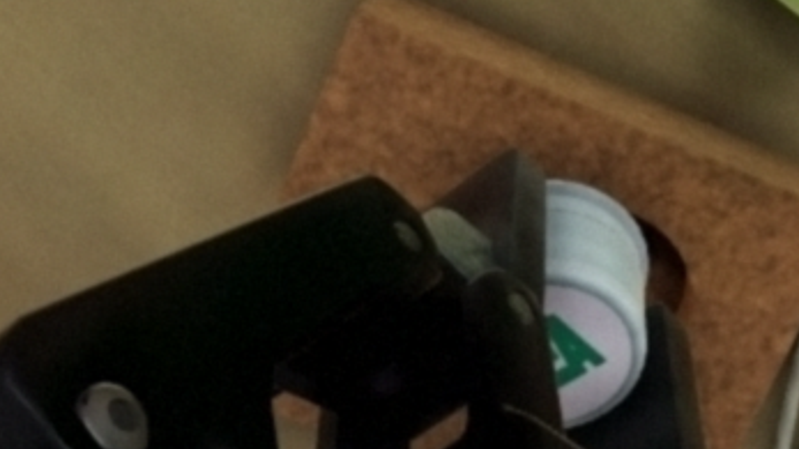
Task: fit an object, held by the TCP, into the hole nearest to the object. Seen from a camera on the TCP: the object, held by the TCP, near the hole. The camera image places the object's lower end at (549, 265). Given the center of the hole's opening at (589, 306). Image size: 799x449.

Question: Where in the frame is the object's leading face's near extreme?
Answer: (548, 178)

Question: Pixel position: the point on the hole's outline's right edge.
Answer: (693, 304)

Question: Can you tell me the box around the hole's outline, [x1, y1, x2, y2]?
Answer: [483, 206, 693, 402]

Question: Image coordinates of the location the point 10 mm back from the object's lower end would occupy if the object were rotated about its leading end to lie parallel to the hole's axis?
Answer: (548, 288)

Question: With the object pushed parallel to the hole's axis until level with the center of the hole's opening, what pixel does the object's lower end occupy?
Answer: (550, 233)

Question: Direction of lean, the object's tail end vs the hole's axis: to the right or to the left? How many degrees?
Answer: 0.0 deg

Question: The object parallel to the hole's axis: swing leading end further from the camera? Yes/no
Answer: Yes

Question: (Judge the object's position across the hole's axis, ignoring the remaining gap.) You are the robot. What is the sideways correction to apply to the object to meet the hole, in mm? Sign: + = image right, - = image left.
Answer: +7 mm

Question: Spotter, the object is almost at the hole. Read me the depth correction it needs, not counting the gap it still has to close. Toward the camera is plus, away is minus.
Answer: -14 mm

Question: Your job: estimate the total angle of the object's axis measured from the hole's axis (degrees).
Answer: 12.7 deg
